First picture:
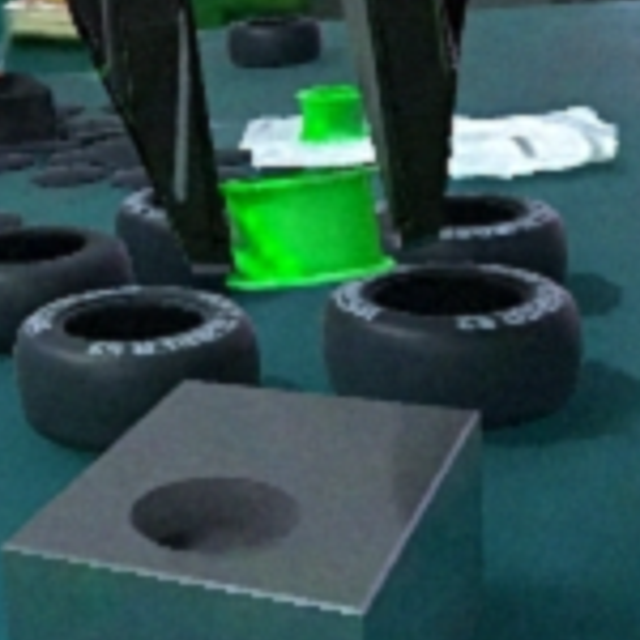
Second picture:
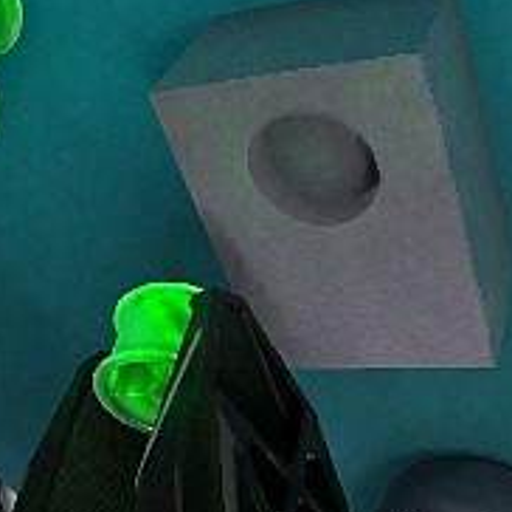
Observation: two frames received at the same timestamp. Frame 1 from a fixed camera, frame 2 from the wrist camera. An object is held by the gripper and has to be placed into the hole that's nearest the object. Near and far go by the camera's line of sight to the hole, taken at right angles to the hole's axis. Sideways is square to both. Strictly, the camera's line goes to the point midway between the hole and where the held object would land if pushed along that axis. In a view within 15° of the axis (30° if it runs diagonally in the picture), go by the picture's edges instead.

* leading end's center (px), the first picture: (309, 275)
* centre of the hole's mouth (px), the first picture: (214, 512)
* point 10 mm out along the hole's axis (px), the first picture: (209, 439)
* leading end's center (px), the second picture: (183, 329)
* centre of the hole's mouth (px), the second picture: (312, 169)
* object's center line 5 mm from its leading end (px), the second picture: (176, 357)
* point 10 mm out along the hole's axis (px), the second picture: (293, 206)
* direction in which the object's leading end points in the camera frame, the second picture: [0.15, -0.71, 0.68]
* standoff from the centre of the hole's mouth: 30.9 mm
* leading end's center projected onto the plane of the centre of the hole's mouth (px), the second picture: (254, 204)
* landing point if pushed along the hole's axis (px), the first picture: (321, 508)
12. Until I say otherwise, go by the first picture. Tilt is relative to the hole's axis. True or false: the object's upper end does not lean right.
true
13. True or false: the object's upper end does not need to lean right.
false
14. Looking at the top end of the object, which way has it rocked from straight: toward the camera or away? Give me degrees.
Away from the camera, 11°
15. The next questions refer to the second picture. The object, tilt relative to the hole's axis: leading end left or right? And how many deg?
12° left
